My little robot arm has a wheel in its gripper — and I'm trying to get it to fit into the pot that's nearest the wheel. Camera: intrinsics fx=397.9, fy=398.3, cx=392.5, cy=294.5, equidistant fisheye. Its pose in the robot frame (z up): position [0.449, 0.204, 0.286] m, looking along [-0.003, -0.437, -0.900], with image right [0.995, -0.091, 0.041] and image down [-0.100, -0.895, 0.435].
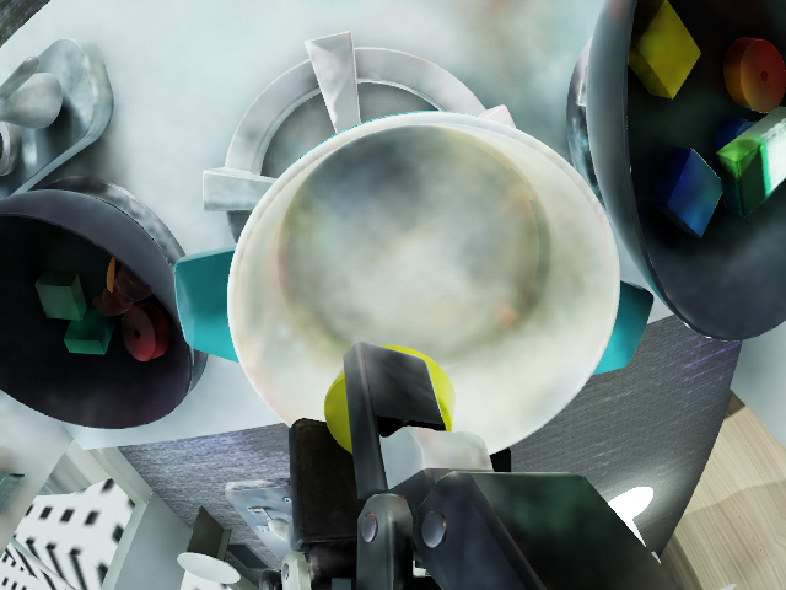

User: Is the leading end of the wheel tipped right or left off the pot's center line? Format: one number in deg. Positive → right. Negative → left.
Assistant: 15
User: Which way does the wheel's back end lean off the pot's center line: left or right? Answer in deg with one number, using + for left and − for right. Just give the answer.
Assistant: 15
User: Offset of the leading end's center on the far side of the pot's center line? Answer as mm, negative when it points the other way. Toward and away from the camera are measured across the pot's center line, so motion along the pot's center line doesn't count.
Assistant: 16.8
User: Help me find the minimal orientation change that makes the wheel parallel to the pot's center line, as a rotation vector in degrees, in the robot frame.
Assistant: [6, 15, 0]
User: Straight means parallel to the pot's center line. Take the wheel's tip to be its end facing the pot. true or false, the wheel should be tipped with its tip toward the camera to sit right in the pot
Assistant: true
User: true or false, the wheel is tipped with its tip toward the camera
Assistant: false
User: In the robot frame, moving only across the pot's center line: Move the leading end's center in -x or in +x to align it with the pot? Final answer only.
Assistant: +x
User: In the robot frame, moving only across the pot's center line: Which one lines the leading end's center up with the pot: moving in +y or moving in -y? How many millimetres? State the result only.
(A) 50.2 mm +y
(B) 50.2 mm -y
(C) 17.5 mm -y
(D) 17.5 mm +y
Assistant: D
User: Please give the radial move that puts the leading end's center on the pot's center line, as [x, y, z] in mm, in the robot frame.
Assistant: [13.2, 17.5, 0.0]
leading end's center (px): [395, 397]
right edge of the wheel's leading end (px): [456, 396]
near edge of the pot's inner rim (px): [407, 124]
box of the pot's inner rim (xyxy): [235, 123, 614, 465]
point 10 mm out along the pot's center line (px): [439, 353]
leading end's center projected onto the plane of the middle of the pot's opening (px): [395, 385]
